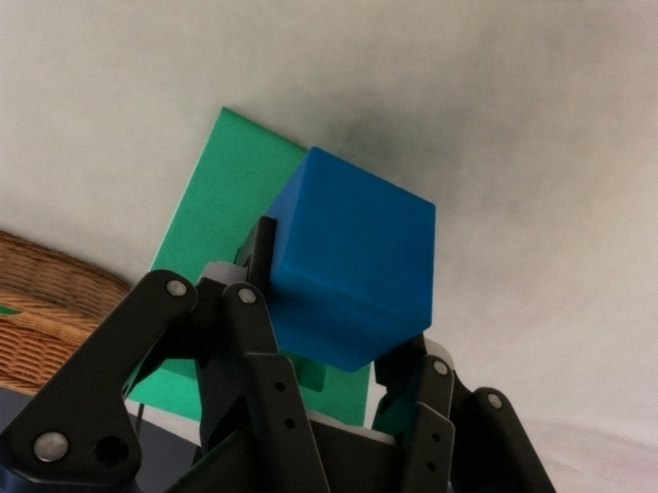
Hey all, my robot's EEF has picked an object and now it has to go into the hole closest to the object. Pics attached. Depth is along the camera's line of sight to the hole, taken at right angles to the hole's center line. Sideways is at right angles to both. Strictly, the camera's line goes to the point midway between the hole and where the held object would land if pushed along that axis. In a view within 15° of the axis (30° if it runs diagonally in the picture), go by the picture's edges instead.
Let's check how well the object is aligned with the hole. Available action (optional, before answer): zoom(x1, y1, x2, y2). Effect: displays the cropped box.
zoom(100, 100, 460, 460)
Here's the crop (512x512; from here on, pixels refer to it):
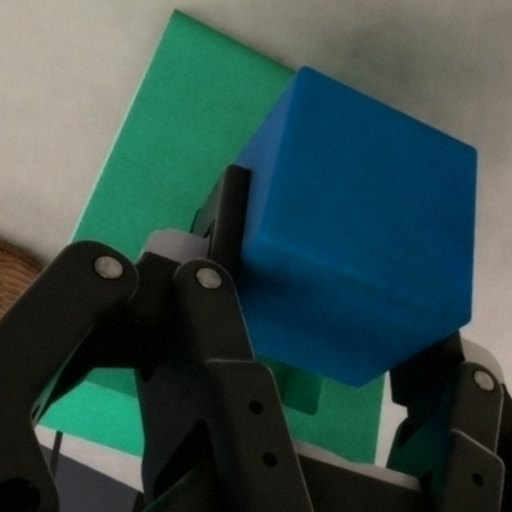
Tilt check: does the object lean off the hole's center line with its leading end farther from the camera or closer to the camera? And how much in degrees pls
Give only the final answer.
1 deg farther
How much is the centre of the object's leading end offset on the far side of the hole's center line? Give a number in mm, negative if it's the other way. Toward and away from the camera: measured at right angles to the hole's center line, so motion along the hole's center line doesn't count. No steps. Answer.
-5.8
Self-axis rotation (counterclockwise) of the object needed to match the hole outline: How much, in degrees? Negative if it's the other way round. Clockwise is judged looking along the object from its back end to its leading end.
-1
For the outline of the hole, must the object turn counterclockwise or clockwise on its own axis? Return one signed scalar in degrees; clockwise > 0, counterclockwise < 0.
1
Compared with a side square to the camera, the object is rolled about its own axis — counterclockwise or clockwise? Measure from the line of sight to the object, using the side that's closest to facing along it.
Counterclockwise
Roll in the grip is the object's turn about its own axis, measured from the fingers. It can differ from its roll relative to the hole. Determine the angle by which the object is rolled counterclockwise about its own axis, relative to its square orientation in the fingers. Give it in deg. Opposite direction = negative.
0
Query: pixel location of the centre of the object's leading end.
x=290, y=276
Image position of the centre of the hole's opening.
x=254, y=308
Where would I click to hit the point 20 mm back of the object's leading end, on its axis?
x=323, y=244
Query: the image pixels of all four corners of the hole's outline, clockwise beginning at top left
x=197, y=206, x=341, y=269, x=315, y=417, x=148, y=356
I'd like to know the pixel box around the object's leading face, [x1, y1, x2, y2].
[180, 170, 378, 391]
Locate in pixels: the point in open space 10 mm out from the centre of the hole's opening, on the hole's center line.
x=268, y=295
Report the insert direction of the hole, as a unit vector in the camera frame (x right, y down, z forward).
[-0.47, 0.47, 0.74]
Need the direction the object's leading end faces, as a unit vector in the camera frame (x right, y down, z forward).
[-0.46, 0.47, 0.76]
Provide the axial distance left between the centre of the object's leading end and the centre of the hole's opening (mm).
32.3
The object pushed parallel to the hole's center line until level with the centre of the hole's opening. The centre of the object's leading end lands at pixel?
x=243, y=320
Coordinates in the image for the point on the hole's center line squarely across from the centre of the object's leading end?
x=301, y=264
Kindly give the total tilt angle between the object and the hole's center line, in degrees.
1
